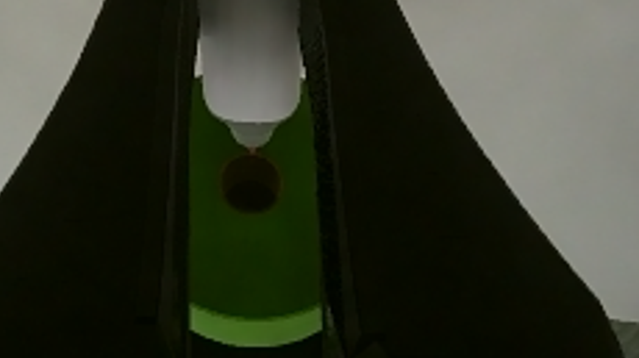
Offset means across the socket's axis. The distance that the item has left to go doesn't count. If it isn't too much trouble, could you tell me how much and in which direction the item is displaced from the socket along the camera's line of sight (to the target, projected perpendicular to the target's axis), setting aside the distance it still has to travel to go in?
1.9 mm away from the camera
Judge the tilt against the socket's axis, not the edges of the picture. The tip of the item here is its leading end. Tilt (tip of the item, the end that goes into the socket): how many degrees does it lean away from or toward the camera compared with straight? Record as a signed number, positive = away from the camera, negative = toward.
-6°
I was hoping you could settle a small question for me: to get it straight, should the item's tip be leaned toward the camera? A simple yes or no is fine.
No
